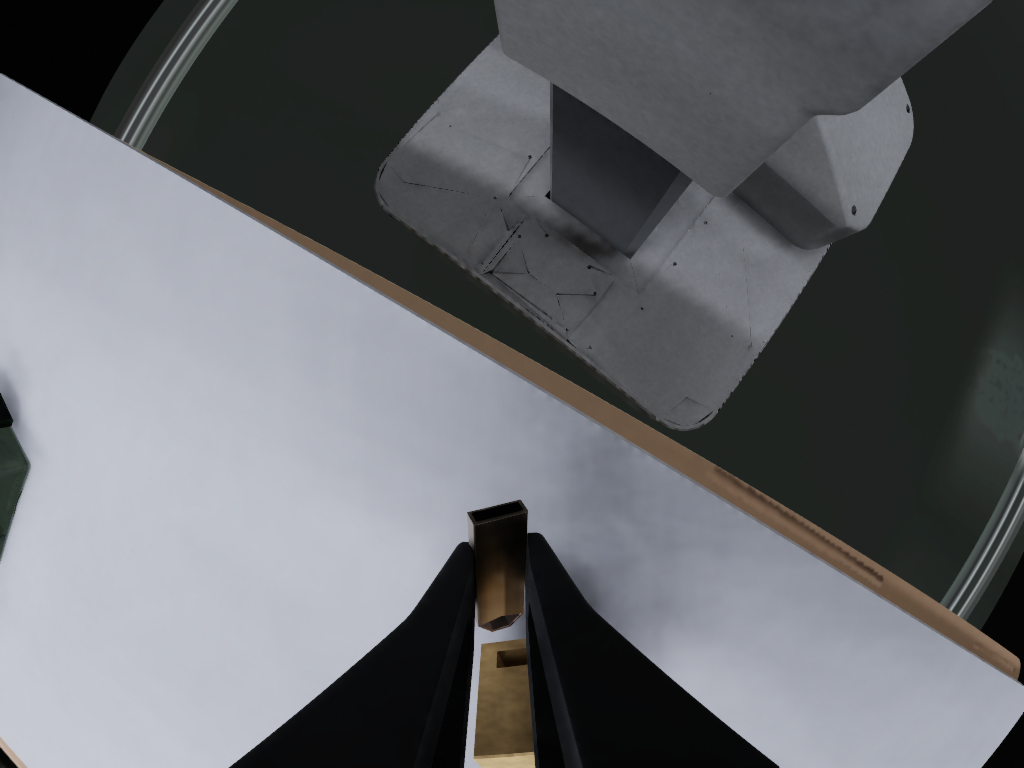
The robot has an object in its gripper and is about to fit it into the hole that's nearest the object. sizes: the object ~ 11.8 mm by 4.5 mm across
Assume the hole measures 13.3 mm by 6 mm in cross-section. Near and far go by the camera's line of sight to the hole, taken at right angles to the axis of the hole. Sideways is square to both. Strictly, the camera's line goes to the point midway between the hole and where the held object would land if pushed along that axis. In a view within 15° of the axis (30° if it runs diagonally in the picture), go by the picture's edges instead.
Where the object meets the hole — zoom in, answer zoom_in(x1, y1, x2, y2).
zoom_in(360, 500, 620, 760)
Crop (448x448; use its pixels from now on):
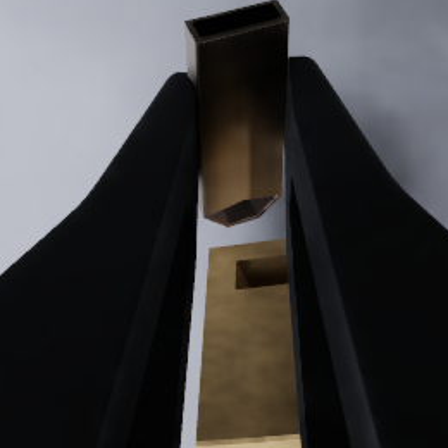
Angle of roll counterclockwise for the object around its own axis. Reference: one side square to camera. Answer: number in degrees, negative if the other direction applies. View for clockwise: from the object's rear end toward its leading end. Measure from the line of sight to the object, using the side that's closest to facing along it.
21
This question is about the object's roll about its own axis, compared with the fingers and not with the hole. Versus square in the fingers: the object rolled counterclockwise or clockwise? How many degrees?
22° counterclockwise
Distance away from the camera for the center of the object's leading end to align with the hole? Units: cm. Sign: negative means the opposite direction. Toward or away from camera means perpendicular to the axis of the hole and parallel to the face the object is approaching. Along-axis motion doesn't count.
0.34
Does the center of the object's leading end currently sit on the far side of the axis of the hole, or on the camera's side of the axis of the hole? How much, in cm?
0.34 cm to the camera's side
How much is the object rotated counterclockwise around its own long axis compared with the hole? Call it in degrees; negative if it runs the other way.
23
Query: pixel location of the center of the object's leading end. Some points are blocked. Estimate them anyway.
(238, 212)
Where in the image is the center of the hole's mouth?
(274, 270)
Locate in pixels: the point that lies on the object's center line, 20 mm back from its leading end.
(237, 120)
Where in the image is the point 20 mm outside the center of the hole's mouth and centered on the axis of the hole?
(241, 202)
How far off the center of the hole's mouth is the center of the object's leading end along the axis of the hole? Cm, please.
2.21 cm
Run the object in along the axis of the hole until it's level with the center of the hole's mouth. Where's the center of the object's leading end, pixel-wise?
(275, 287)
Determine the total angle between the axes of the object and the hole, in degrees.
16
